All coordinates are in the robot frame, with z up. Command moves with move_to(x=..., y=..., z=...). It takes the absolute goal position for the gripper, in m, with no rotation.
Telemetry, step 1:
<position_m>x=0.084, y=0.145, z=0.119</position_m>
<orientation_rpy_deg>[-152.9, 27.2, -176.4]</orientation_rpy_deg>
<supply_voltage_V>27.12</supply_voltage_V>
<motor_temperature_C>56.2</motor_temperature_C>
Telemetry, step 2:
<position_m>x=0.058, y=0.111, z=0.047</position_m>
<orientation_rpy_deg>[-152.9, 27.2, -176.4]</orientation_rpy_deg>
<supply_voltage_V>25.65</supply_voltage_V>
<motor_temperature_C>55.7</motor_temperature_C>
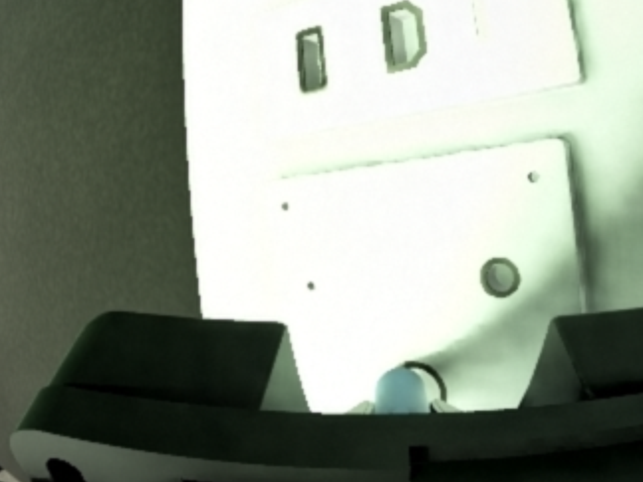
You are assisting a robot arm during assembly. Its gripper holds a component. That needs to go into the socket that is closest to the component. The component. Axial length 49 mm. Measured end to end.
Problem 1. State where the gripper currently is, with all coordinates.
x=0.058, y=0.111, z=0.047
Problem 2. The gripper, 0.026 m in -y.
move_to(x=0.058, y=0.085, z=0.047)
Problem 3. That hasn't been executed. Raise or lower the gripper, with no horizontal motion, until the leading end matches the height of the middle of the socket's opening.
move_to(x=0.058, y=0.111, z=0.039)
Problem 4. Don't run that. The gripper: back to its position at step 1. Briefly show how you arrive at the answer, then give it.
Now at x=0.058, y=0.111, z=0.047
Move by x=0.026, y=0.034, z=0.072
x: 0.058 + 0.026 = 0.084
y: 0.111 + 0.034 = 0.145
z: 0.047 + 0.072 = 0.119
Answer: move_to(x=0.084, y=0.145, z=0.119)
